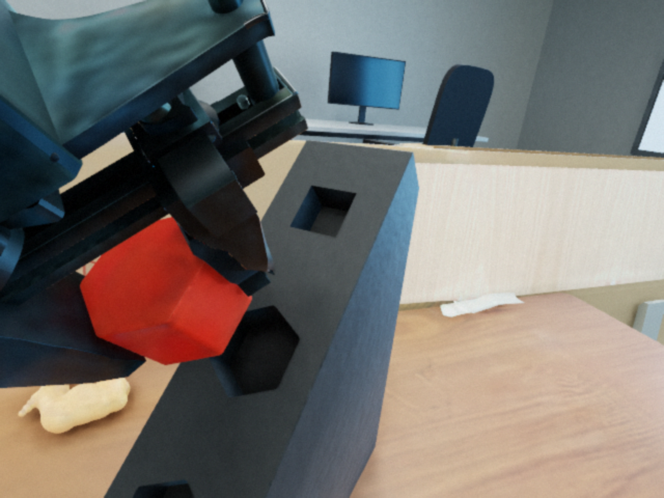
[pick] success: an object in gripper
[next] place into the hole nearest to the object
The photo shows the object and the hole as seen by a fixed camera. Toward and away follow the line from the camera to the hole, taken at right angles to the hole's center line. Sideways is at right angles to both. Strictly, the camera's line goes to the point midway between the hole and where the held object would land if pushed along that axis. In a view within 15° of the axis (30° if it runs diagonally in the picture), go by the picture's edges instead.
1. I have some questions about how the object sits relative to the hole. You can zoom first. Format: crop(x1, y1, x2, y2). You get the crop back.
crop(80, 210, 320, 450)
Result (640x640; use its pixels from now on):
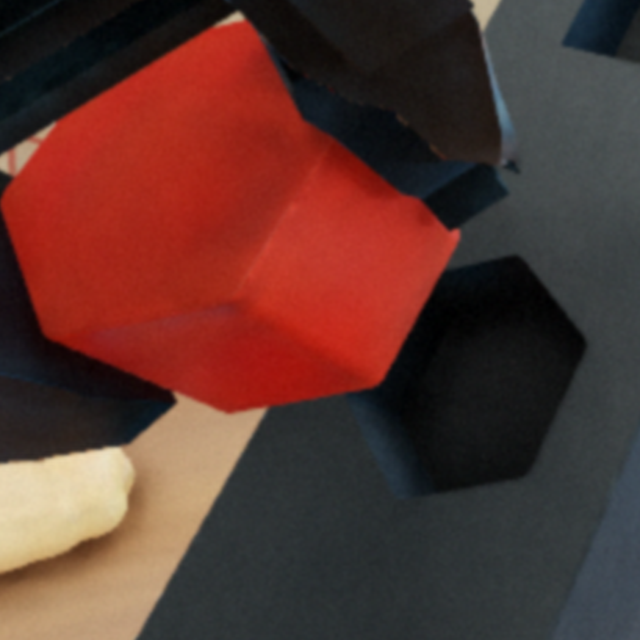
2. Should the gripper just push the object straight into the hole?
Not yet. Tilt the object's rear end 3° further from the camera, pivoting on its leading end. Move the object 0.9 mm toward the bottom of the picture and 3.9 mm nearer to the camera. Then guide it straight in.
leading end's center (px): (314, 267)
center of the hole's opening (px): (462, 370)
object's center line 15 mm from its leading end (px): (238, 213)
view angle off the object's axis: 38°
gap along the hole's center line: 31.8 mm
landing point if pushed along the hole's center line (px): (446, 351)
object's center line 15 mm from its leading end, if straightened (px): (229, 213)
